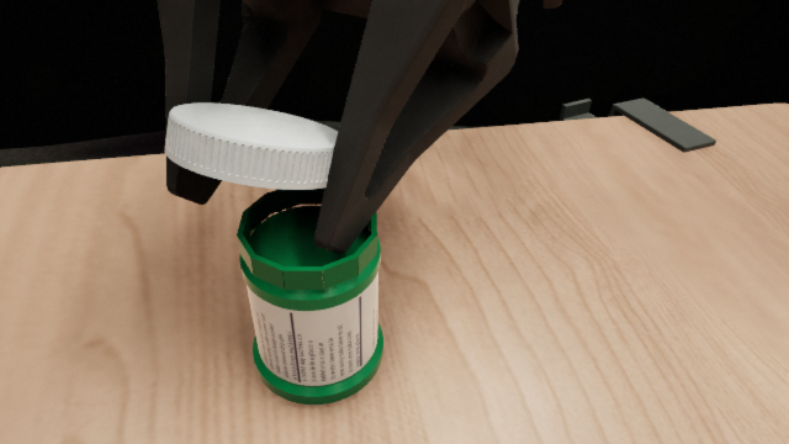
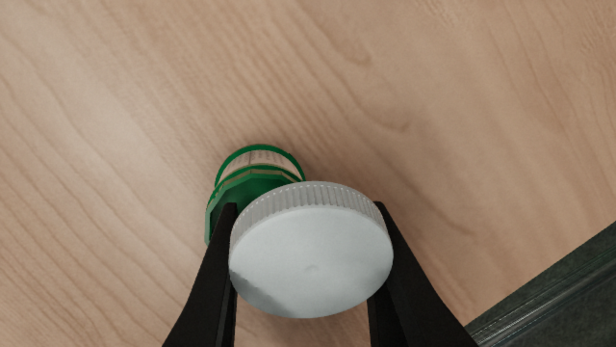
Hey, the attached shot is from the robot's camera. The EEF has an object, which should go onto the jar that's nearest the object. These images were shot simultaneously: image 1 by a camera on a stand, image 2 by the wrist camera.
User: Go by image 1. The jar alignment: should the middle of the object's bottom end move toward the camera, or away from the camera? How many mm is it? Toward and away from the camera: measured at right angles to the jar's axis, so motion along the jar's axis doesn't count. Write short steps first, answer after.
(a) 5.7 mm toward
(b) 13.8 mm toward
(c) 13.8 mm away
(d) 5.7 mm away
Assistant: Image 1: leading end at x=256, y=161, jar at x=309, y=223
Image 2: leading end at x=309, y=243, jar at x=262, y=229
Let g be the gap along the axis, d the offset away from image 1's camera, and s the offset to the right in image 1
s ≈ -10.8 mm
In image 1 it looks 15.7 mm out along the axis: 0.78 g + 0.63 d + 0.03 s = 15.7
In image 2 it looks 12.1 mm across the axis (right is positive): 0.57 d - 0.82 s = 12.1
Solving: g = 15.9 mm, d = 5.7 mm
=> a
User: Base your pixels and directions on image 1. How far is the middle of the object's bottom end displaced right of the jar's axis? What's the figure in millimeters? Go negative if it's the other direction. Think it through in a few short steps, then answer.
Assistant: Leading end at x=256, y=161, jar at x=309, y=223
Gap along the axis ≈ 16.0 mm
Pushed straight on, it lands at x=264, y=214
Its miss has a component of 43.2 px left
Scale that way ≈ 4.01 px/mm
Offset = 43.2 / 4.01 = 10.8 mm
=> -10.8
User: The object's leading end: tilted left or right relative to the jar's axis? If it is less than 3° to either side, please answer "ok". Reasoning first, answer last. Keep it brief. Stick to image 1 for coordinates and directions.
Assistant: Leading end at x=256, y=161
10 mm back along its center line: x=262, y=120
If it were straight, that would be at x=251, y=124
The difference has a component of 11.2 px right
At about 4.45 px/mm, that's 11.2 / 4.45 = 2.5 mm
Its tail end leans asin(2.5 / 10) = 14° that way, so its leading end points left
=> left
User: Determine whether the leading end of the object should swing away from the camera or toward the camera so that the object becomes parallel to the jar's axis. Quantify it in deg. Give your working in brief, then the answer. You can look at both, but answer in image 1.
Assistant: If it were straight, the object would be seen about 57° from end-on
It's seen about 75° from end-on
Its tail end leans 75 - 57 = 18° away from the camera, so its leading end points toward the camera
=> away, 18°
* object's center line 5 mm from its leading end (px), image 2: x=310, y=257
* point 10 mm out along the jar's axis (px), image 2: x=262, y=242
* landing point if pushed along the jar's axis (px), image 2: x=301, y=222
